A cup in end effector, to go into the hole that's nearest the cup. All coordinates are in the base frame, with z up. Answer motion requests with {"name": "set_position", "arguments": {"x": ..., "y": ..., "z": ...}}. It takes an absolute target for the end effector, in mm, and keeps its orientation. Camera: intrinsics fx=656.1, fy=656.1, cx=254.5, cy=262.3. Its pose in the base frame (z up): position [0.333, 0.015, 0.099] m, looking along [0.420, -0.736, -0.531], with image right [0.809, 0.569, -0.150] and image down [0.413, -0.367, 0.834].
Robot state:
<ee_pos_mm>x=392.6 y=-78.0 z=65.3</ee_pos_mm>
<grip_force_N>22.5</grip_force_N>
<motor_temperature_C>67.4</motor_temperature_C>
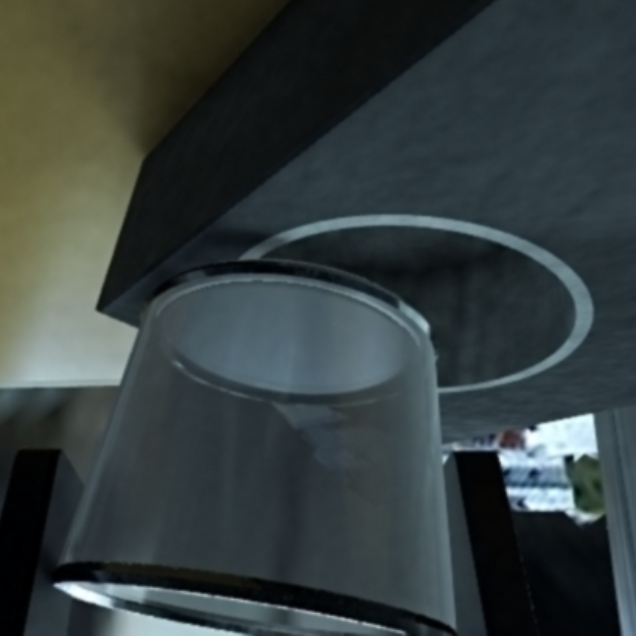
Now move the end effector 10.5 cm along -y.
{"name": "set_position", "arguments": {"x": 392.6, "y": -183.0, "z": 65.3}}
